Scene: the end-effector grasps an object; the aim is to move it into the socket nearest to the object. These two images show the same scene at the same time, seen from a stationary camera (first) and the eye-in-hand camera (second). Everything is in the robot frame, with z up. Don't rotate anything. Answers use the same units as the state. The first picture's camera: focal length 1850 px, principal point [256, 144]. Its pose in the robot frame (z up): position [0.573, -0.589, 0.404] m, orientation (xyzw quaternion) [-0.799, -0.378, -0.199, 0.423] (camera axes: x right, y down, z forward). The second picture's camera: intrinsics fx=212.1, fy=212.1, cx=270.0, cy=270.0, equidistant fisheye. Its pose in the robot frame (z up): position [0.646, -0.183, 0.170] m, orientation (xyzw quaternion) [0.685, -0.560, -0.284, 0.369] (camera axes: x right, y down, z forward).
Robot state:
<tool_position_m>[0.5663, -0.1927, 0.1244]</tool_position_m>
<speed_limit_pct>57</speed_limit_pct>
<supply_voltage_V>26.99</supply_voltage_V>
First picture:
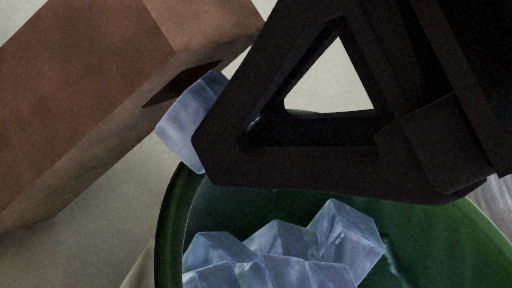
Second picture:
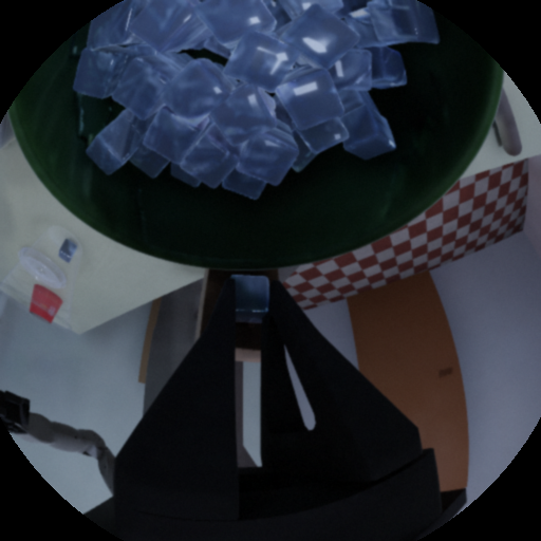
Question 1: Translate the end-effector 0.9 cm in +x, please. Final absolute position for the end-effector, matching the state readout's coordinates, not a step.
[0.5753, -0.1927, 0.1244]
